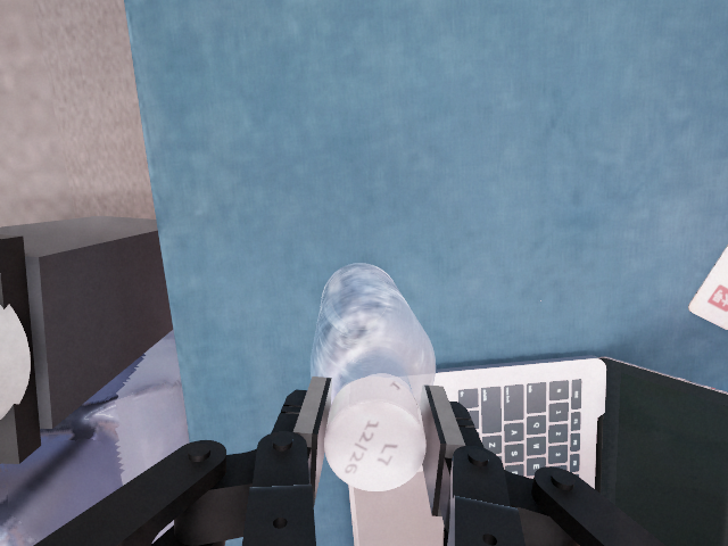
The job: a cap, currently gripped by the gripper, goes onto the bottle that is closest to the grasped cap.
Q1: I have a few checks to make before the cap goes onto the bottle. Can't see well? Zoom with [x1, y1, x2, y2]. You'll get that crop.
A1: [290, 320, 430, 460]
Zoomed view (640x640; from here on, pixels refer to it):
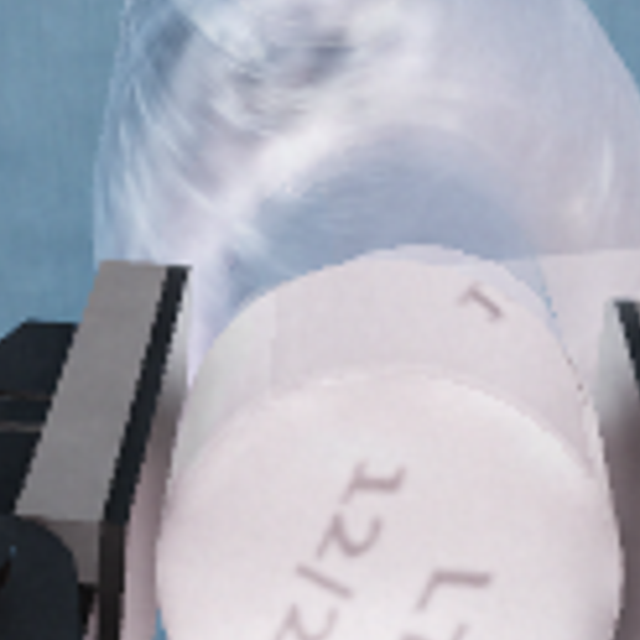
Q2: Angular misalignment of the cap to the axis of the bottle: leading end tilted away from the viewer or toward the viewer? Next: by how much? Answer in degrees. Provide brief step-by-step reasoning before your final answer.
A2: If it were straight, the cap would be seen about 31° from end-on
It's seen about 30° from end-on
Its tail end leans 31 - 30 = 1° toward the viewer, so its leading end points away from the viewer
=> away, 1°
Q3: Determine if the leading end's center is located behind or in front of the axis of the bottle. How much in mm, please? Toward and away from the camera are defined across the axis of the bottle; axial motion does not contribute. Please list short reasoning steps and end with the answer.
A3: Leading end at (387, 456), bottle at (414, 394)
Gap along the axis ≈ 10.7 mm
Pushed straight on, it lands at (378, 386)
Its miss has a component of 13.3 px toward the viewer
Scale that way ≈ 11.27 px/mm
Offset = 13.3 / 11.27 = 1.2 mm
=> in front, 1.2 mm
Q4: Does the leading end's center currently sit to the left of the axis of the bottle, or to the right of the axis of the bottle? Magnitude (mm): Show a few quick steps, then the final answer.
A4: Leading end at (387, 456), bottle at (414, 394)
Gap along the axis ≈ 10.7 mm
Pushed straight on, it lands at (378, 386)
Its miss has a component of 34.2 px to the left
Scale that way ≈ 12.28 px/mm
Offset = 34.2 / 12.28 = 2.8 mm
=> left, 2.8 mm
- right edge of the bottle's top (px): (573, 369)
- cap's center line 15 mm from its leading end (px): (386, 572)
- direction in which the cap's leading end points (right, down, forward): [0.03, -0.19, 0.98]
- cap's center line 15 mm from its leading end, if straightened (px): (402, 573)
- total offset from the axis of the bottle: 3.0 mm
